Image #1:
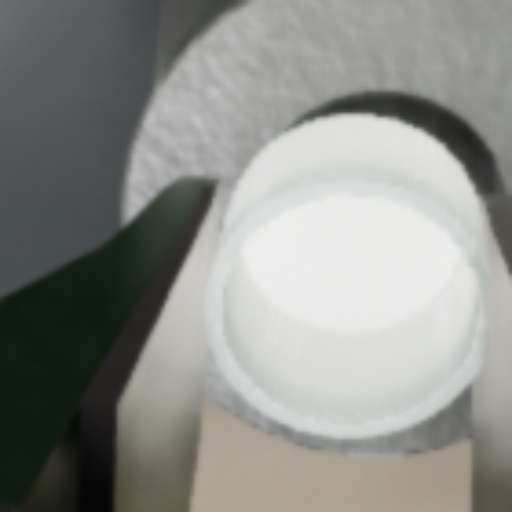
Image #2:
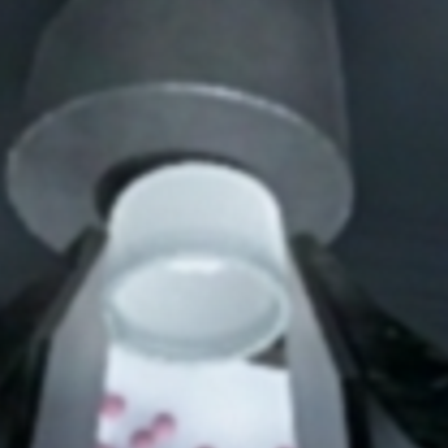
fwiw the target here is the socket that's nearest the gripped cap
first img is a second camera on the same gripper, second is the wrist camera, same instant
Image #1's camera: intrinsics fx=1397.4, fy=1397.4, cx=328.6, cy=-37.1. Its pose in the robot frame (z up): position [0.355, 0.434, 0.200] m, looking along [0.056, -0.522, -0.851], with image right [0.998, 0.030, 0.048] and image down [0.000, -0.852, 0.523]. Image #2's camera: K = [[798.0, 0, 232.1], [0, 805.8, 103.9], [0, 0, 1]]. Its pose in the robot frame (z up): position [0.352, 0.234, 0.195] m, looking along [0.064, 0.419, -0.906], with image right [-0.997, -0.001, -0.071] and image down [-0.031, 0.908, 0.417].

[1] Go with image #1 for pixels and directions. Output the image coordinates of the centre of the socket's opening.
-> (377, 216)

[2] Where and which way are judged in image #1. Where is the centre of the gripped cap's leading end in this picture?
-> (353, 225)

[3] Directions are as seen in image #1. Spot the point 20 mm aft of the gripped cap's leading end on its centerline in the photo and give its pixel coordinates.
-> (350, 306)

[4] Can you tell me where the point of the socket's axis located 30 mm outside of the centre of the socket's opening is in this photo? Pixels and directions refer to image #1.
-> (389, 304)

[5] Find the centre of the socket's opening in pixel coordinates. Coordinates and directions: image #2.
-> (180, 203)

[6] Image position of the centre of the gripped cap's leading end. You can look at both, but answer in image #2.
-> (195, 219)

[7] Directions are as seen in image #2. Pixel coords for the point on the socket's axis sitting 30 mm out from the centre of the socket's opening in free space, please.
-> (169, 356)

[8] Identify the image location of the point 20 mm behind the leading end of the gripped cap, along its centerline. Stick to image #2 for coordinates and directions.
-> (193, 310)

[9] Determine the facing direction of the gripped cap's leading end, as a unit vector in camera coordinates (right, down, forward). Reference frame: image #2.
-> [-0.02, -0.65, 0.76]

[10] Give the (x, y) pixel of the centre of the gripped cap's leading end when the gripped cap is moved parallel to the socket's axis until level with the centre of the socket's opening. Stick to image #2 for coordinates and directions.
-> (196, 203)

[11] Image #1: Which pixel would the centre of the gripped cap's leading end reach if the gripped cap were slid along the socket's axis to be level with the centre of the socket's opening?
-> (353, 216)

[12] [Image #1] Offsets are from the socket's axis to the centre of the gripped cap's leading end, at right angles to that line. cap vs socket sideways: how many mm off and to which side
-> 3.0 mm, left

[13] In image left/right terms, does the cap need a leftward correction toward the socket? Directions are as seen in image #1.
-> No

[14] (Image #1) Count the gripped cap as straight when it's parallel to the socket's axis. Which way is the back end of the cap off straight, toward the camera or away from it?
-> Away from the camera, by 8°.

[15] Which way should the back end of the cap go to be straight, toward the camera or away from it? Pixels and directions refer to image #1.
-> Toward the camera, by 8°.

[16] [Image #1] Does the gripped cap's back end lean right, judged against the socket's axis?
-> No

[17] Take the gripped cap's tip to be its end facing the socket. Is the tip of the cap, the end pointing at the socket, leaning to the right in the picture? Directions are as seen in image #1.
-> Yes

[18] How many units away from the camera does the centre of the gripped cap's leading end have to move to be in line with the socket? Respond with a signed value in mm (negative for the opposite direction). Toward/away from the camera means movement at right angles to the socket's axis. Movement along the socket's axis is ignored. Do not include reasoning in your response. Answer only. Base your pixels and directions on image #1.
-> +0.3

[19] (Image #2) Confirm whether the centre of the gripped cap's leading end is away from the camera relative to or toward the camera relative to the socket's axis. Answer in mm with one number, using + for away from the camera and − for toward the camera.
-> -0.3

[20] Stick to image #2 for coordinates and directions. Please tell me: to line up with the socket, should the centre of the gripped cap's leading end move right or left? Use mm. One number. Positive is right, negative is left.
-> -3.0

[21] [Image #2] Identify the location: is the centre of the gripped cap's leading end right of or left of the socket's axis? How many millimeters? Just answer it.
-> Right, 3.0 mm
